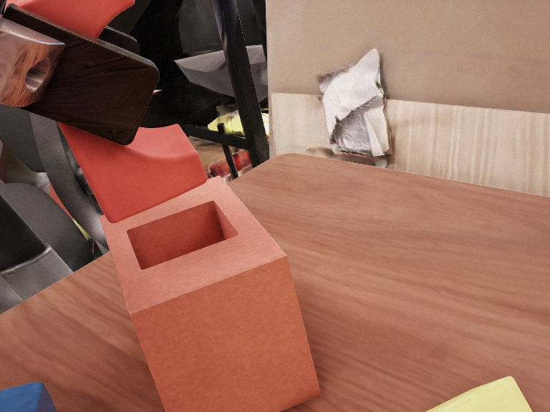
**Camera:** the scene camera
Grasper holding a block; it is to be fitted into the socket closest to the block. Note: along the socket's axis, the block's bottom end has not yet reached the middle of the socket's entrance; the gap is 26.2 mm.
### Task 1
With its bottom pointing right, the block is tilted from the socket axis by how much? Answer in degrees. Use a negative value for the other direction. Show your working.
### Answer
Bottom at (153, 186)
50 mm back along its center line: (76, 19)
If it were straight, that would be at (96, 12)
The difference has a component of 21.0 px left
At about 3.99 px/mm, that's 21.0 / 3.99 = 5.3 mm
Its back end leans asin(5.3 / 50) = 6° that way, so its bottom points right
So: 6
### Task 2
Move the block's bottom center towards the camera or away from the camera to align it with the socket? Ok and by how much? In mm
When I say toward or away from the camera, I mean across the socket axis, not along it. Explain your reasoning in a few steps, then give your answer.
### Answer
Bottom at (153, 186), socket at (180, 232)
Gap along the axis ≈ 26.2 mm
Pushed straight in, it lands at (178, 264)
Its miss has a component of 29.6 px towards the camera
Scale that way ≈ 1.41 px/mm
Offset = 29.6 / 1.41 = 21.0 mm
So: away, 21.0 mm
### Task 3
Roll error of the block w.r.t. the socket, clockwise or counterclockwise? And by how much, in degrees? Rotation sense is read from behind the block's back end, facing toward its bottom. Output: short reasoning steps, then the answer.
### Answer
Across its bottom, its midline runs from (105, 207) to (199, 166)
Matched to the socket, that would run from (106, 207) to (199, 165)
So it's rolled about 2° clockwise
So: clockwise, 2°
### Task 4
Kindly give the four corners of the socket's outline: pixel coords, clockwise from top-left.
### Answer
(125, 230), (213, 199), (239, 234), (141, 270)
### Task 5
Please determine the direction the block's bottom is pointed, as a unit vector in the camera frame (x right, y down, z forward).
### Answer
[0.31, 0.84, 0.45]
